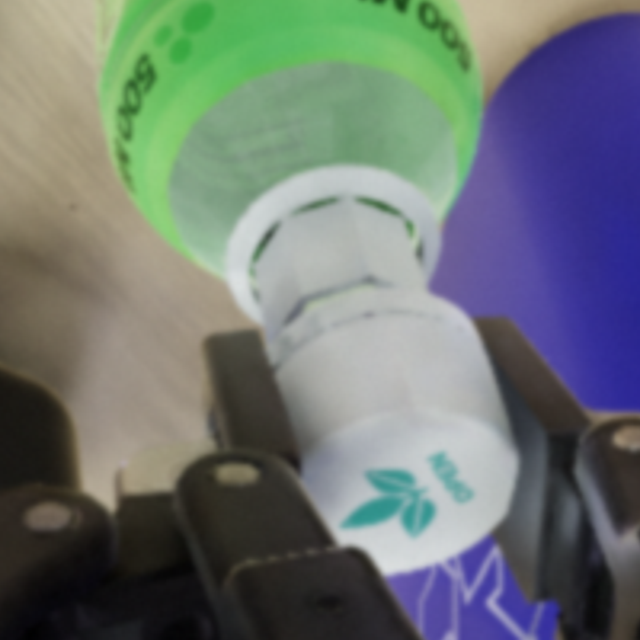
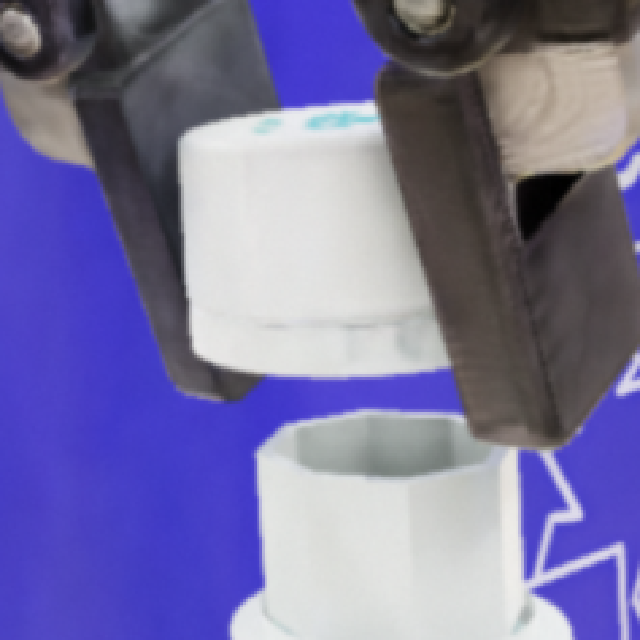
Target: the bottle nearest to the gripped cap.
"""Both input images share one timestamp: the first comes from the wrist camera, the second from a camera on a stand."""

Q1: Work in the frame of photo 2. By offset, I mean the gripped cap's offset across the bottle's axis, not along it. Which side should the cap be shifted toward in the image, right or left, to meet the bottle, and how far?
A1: Right, 2.3 mm
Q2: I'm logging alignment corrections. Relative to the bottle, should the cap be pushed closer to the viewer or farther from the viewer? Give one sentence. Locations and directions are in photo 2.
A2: It should be pushed farther from the viewer.
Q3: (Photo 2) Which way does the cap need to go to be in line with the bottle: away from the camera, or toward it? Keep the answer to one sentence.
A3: It needs to go away from the camera.
